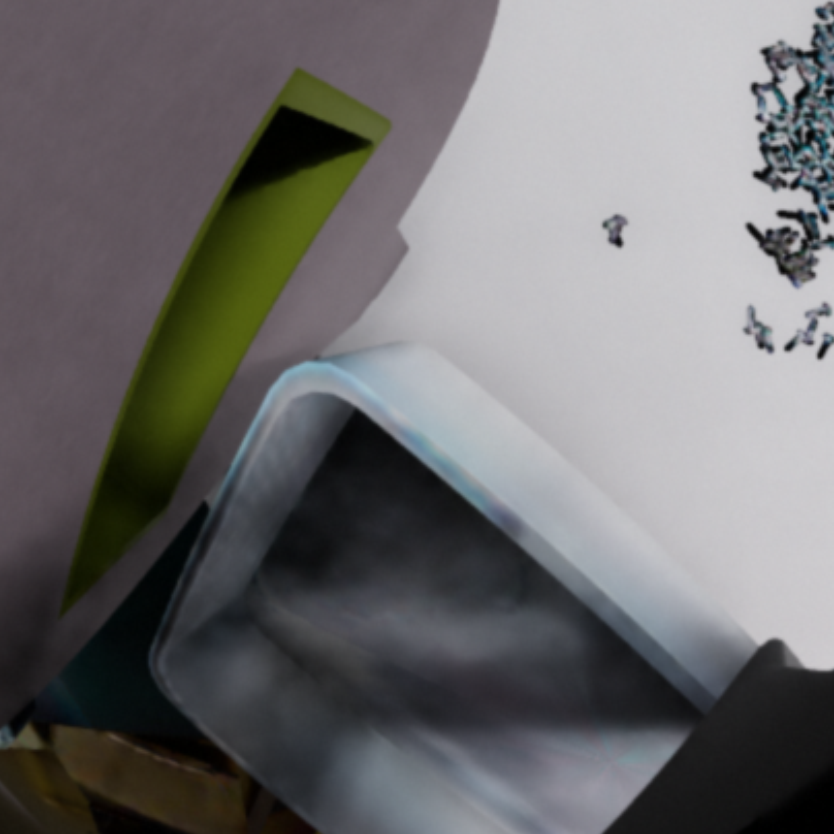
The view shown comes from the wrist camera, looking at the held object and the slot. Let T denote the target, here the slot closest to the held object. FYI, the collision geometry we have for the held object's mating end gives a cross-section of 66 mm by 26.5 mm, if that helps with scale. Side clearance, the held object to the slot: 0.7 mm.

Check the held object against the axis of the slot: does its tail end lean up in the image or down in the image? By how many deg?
Down, 5°

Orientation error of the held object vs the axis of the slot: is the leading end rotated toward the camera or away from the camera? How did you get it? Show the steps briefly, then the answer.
If it were straight, the held object would be seen about 84° from end-on
It's seen about 74° from end-on
Its tail end leans 84 - 74 = 10° toward the camera, so its leading end points away from the camera
Answer: Away

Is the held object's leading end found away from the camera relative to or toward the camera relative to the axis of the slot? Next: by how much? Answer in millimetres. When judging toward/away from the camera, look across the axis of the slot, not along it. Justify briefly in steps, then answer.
Leading end at [249, 512], slot at [193, 376]
Gap along the axis ≈ 14.1 mm
Pushed straight in, it lands at [176, 458]
Its miss has a component of 34.5 px away from the camera
Scale that way ≈ 2.0 px/mm
Offset = 34.5 / 2.0 = 17.2 mm
Answer: Away, 17.2 mm
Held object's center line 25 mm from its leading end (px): [377, 624]
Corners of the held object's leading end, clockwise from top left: [287, 356], [390, 335], [233, 593], [144, 664]
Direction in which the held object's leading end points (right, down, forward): [-0.76, -0.65, 0.00]
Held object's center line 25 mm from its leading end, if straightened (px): [384, 609]
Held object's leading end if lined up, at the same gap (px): [283, 442]
